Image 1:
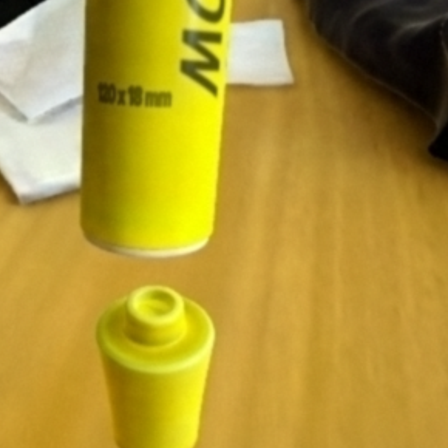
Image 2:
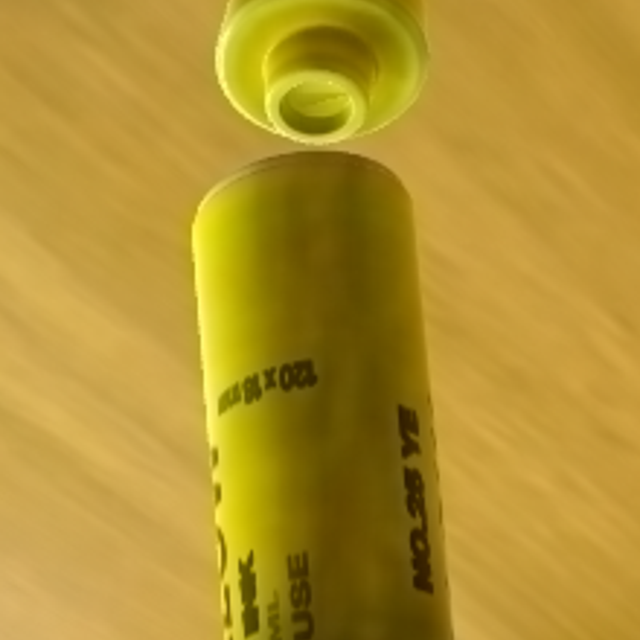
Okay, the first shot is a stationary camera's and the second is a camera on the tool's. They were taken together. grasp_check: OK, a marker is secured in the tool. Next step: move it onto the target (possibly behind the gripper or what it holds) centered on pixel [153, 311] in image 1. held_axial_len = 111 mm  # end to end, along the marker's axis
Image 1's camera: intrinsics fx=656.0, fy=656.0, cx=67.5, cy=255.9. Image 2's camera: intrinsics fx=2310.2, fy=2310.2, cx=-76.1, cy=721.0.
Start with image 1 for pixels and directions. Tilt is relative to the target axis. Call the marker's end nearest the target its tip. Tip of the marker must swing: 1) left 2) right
2

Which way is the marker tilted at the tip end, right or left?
Left

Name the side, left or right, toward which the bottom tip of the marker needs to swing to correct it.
right

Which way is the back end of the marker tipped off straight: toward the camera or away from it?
The back end is tipped away from the camera.

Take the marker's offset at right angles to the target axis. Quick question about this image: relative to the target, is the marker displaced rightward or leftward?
It's displaced leftward.

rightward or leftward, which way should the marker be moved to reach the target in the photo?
rightward

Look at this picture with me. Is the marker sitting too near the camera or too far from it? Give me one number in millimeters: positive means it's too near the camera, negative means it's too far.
+1.5 mm

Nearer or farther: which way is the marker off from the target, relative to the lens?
Nearer

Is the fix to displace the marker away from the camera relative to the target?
Yes
